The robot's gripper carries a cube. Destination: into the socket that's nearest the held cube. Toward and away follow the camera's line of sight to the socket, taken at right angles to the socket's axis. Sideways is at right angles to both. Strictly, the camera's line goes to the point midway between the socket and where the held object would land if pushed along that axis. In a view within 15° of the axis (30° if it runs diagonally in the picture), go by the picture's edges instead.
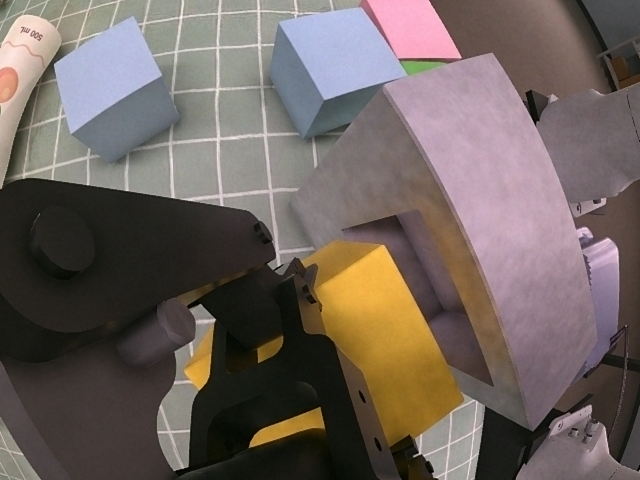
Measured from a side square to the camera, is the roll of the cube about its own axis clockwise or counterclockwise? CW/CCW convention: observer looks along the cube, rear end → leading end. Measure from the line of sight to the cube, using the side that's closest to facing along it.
Clockwise

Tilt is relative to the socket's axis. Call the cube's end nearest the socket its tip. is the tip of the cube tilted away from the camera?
no

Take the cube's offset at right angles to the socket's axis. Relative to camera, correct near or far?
Near

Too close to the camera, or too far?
Too far.

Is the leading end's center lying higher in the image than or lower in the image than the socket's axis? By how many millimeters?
Lower, 0.6 mm

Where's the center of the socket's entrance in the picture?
[409, 297]

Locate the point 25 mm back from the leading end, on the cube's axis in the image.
[345, 343]

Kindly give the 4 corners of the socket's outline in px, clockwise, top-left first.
[341, 229], [418, 208], [496, 388], [404, 342]

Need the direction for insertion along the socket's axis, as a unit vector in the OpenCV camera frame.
[0.83, -0.50, 0.22]

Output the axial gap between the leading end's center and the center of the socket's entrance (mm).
6.6 mm

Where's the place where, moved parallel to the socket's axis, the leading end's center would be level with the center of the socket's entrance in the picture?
[405, 301]

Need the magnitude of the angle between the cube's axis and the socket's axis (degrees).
6°
